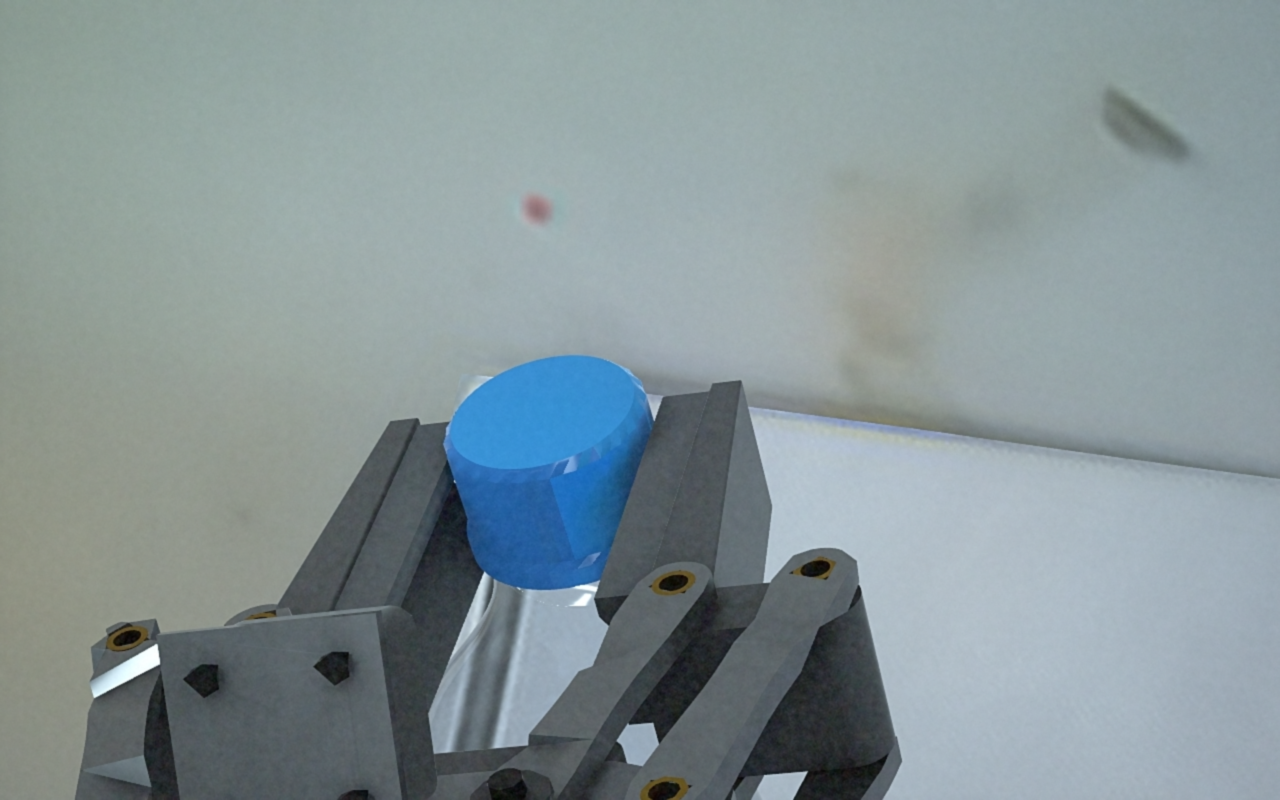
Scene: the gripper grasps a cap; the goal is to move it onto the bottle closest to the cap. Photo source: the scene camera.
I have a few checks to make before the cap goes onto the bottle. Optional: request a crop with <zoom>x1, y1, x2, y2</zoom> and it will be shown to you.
<zoom>390, 370, 760, 740</zoom>
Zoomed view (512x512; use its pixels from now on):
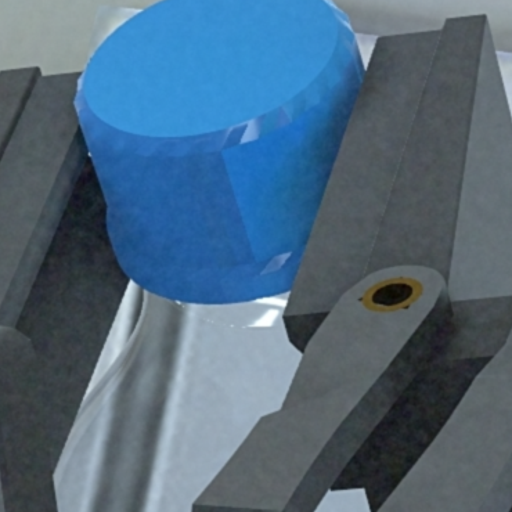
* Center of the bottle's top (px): [261, 250]
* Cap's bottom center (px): [258, 209]
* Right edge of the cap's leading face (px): [403, 180]
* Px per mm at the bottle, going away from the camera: 5.7
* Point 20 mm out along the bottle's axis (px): [262, 105]
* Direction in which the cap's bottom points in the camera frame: [0.24, 0.80, 0.55]
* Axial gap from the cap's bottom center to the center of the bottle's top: 6 mm
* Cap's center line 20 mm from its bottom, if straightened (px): [259, 61]
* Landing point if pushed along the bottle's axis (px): [257, 253]
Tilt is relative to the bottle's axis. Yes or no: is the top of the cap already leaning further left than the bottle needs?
yes
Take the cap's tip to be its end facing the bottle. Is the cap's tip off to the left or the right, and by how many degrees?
The right, 15°
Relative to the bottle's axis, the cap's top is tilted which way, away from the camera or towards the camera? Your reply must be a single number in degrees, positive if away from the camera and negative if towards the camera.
1
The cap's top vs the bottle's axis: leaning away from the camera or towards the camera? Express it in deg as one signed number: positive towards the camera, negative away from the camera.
-1
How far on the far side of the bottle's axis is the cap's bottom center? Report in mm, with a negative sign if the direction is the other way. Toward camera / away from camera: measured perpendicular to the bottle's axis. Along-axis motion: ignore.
0
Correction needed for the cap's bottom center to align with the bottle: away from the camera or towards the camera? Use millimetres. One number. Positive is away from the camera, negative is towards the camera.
0
